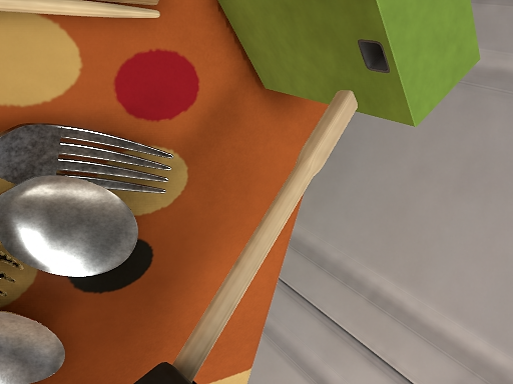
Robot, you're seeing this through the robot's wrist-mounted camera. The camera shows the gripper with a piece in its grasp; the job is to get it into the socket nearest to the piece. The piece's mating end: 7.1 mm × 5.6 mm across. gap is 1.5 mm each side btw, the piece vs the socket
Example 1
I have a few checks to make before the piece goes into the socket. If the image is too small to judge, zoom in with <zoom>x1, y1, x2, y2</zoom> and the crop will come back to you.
<zoom>260, 0, 420, 160</zoom>
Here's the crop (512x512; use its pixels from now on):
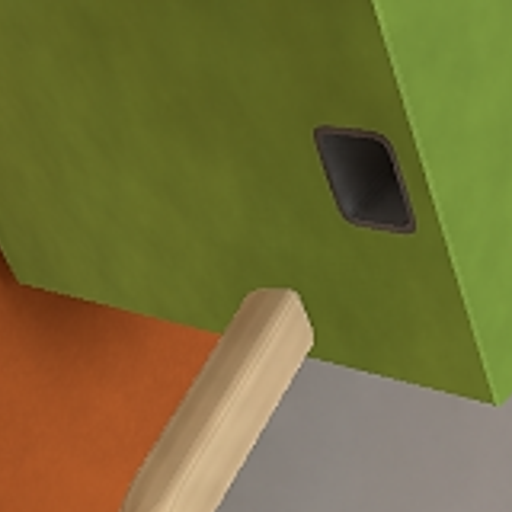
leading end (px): [285, 311]
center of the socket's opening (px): [364, 180]
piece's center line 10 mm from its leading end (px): [241, 382]
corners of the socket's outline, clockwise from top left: [316, 132], [384, 139], [413, 228], [346, 218]
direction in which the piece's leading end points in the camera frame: [0.49, -0.77, 0.41]
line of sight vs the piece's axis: 50.0°
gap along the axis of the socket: 13.5 mm
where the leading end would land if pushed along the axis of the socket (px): [372, 225]
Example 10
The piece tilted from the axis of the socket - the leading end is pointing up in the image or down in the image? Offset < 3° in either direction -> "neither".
up
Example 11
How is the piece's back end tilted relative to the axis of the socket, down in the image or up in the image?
down
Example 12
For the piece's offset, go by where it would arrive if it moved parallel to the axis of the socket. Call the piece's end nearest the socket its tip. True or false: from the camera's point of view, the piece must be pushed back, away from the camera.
False
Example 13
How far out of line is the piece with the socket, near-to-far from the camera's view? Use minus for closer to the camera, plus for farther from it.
+4.2 mm
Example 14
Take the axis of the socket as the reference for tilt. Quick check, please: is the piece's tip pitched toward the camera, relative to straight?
No
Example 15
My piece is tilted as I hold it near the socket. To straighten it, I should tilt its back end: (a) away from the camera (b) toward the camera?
a
